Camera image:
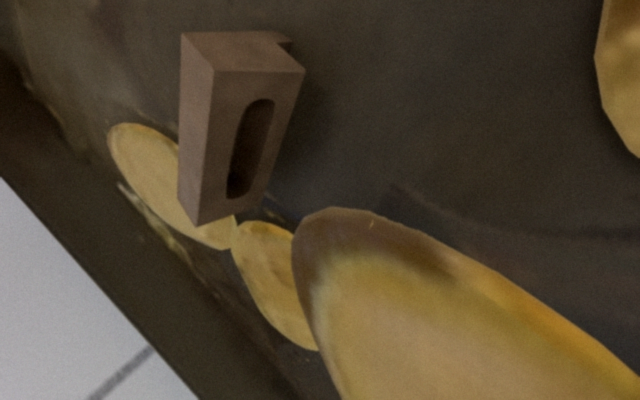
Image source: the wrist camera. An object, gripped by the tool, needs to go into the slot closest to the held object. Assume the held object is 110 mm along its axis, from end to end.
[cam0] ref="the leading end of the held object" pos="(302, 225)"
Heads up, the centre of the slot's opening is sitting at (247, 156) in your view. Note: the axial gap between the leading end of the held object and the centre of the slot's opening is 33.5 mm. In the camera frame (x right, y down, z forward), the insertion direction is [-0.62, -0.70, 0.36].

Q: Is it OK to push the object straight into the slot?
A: Not yet. Tilt the object's back end 2 deg to the right, pivoting on its leading end. Shift the object 5.6 mm further from the camera. Then slide it straight in.
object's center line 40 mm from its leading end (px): (402, 360)
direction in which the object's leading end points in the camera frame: [-0.58, -0.72, 0.38]
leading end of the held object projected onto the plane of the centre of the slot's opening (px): (240, 147)
